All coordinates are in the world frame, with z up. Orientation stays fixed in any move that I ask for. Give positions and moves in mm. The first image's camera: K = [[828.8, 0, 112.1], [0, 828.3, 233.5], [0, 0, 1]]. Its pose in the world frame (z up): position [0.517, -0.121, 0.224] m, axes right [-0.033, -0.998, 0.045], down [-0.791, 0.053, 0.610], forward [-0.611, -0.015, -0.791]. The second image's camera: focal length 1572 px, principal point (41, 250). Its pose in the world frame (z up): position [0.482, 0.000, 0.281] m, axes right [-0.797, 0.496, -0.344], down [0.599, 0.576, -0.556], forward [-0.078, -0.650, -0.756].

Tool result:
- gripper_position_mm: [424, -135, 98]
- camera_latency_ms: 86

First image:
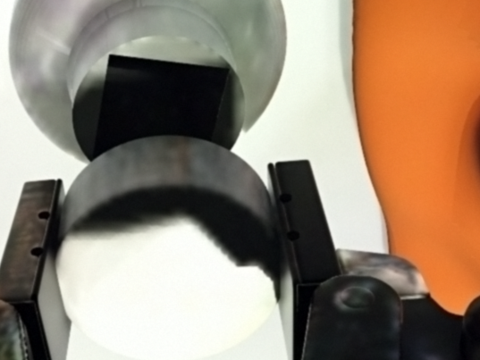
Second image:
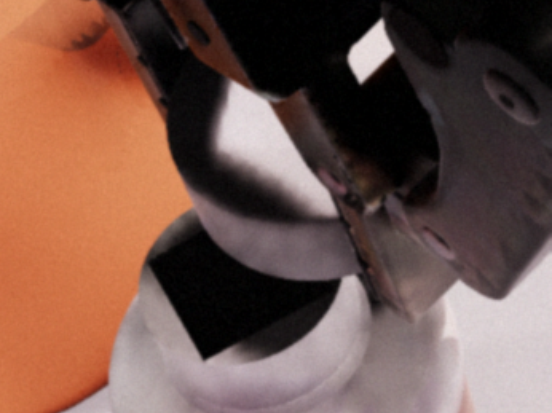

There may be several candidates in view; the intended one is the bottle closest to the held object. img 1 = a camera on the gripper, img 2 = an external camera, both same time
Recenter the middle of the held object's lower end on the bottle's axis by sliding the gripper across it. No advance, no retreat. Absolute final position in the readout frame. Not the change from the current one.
[443, -134, 98]
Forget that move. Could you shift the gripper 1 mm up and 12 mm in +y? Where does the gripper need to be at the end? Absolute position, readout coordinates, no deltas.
[424, -123, 99]
